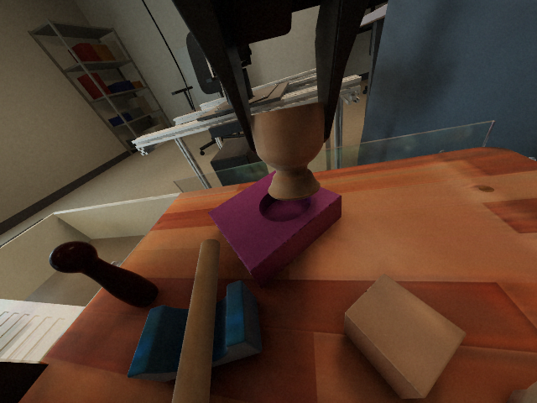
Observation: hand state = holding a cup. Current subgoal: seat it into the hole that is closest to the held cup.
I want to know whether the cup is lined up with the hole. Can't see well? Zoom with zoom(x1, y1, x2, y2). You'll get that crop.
zoom(180, 60, 390, 270)
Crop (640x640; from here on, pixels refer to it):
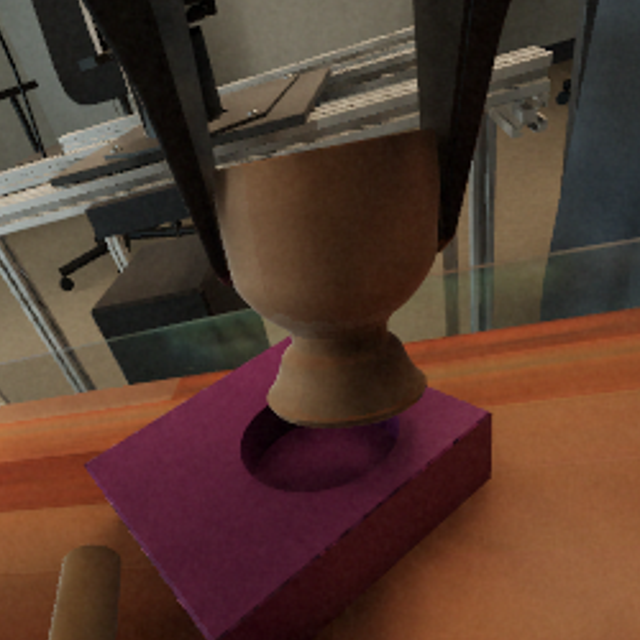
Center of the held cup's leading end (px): x=345, y=393
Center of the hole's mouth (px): x=316, y=432
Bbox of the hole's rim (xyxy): [240, 383, 399, 491]
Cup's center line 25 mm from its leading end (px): x=335, y=300
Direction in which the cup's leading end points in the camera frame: [0.17, 0.88, 0.45]
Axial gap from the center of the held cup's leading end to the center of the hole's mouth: 1.39 cm
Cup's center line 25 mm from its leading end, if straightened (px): x=328, y=309
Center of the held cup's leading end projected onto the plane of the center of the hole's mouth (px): x=353, y=431
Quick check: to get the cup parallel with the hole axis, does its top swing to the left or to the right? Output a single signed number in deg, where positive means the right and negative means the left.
-5.5
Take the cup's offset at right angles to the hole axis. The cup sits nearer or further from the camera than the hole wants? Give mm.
Nearer, 3.6 mm.
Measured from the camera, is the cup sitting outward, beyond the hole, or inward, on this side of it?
Inward
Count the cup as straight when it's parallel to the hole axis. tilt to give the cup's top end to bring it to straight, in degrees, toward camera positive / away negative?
+12.1°
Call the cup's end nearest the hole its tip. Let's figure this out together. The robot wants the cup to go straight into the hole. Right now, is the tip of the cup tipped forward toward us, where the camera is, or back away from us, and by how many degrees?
Forward toward us, 12.1 degrees.
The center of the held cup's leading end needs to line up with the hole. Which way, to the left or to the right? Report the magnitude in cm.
1.01 cm left
